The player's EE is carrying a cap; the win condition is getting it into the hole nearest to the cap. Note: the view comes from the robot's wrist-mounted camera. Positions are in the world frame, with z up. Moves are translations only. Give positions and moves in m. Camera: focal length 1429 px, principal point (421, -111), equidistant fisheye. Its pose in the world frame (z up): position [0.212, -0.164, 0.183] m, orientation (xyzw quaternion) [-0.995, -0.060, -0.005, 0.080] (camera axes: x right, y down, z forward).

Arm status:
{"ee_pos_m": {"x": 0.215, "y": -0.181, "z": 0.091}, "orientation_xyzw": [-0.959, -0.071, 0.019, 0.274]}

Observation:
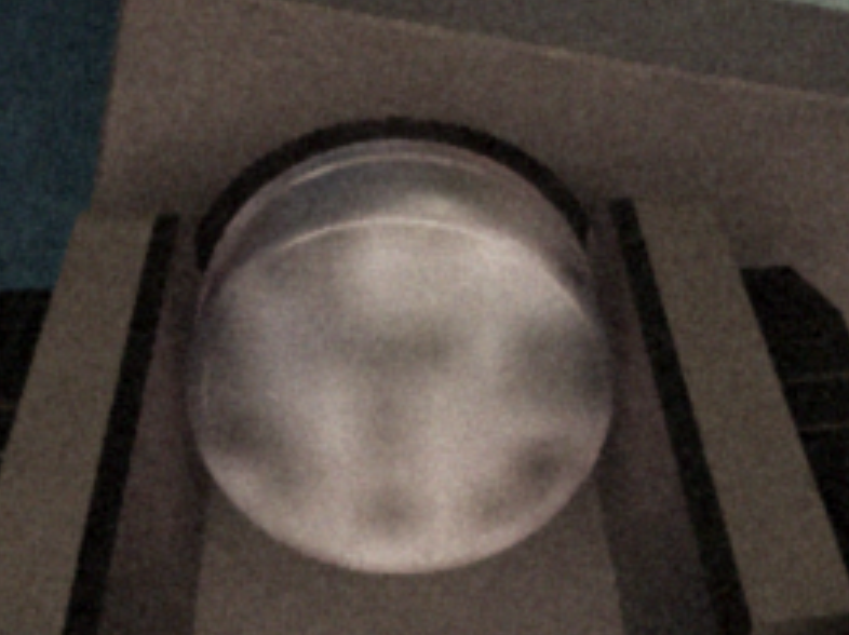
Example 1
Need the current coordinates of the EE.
{"x": 0.215, "y": -0.181, "z": 0.091}
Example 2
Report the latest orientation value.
[-0.959, -0.071, 0.019, 0.274]
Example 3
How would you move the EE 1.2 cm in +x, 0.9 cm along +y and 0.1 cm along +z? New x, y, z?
{"x": 0.227, "y": -0.172, "z": 0.092}
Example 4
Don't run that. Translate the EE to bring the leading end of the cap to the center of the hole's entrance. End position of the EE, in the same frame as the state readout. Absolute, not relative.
{"x": 0.215, "y": -0.179, "z": 0.087}
